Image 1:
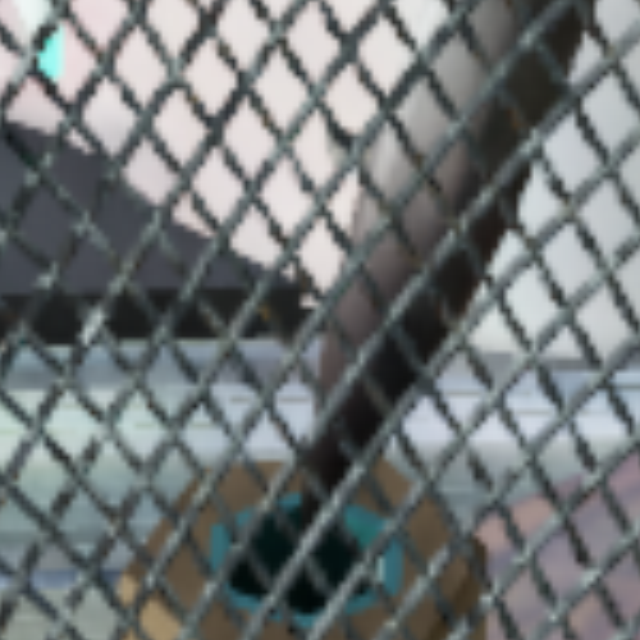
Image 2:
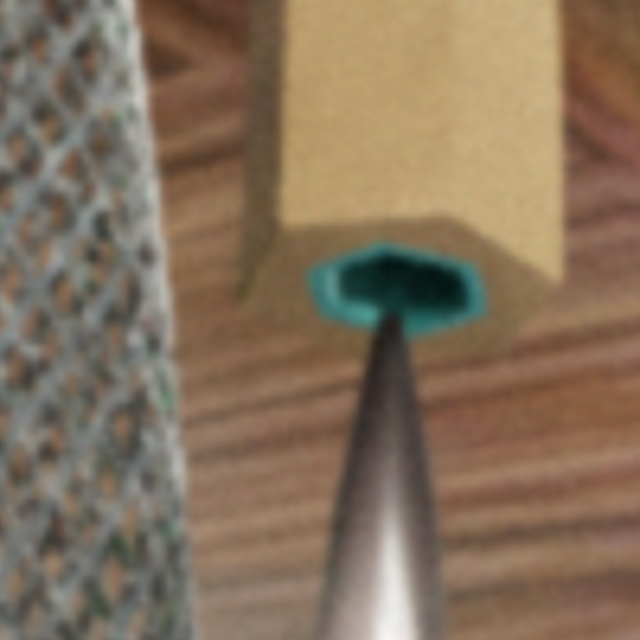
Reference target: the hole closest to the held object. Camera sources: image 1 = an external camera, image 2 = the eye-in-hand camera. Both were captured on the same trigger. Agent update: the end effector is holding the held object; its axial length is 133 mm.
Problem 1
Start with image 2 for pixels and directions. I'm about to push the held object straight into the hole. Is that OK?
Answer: No. Swing the held object's back end 19° nearer to the camera, pivoting on its leading end. Then slide it straight in.
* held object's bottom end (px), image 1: [310, 538]
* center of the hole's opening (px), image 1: [305, 558]
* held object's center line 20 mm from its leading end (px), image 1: [423, 235]
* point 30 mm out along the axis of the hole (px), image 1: [302, 113]
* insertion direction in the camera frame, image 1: [-0.06, 0.80, 0.60]
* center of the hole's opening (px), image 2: [398, 292]
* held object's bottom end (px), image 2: [390, 315]
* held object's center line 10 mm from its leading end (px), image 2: [387, 469]
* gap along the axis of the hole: 2 mm
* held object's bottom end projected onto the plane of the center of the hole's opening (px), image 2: [391, 292]
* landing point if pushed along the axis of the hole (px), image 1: [310, 562]
